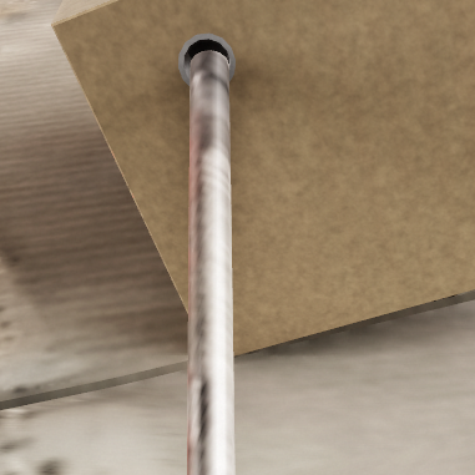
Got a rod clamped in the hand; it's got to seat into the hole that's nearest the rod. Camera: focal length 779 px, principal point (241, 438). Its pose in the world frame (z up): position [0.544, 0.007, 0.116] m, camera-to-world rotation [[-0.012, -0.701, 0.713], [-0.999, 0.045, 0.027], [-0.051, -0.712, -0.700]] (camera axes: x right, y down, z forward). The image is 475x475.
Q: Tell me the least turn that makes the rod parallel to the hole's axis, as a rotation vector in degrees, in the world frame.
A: [0, 25, 1]
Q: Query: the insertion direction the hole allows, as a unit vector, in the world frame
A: [1.00, 0.00, 0.00]
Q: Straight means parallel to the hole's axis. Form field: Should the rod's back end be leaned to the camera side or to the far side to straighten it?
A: The back end should be leaned 25° to the camera side.
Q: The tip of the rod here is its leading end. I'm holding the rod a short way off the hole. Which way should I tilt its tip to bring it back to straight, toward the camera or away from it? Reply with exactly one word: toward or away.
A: away
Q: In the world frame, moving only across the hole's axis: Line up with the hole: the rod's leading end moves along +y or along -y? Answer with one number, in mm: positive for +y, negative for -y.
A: 0.5
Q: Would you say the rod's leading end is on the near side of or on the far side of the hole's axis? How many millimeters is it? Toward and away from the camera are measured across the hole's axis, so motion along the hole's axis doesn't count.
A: Near side, 0.5 mm
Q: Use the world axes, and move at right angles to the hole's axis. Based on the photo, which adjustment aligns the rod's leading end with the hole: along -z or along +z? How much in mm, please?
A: -z, 0.4 mm
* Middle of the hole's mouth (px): (206, 64)
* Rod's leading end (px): (209, 66)
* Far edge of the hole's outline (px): (205, 88)
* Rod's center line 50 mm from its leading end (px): (210, 319)
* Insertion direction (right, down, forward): [-0.01, -0.70, 0.71]
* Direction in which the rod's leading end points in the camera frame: [-0.02, -0.93, 0.35]
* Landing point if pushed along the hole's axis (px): (209, 61)
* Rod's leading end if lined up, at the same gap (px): (206, 68)
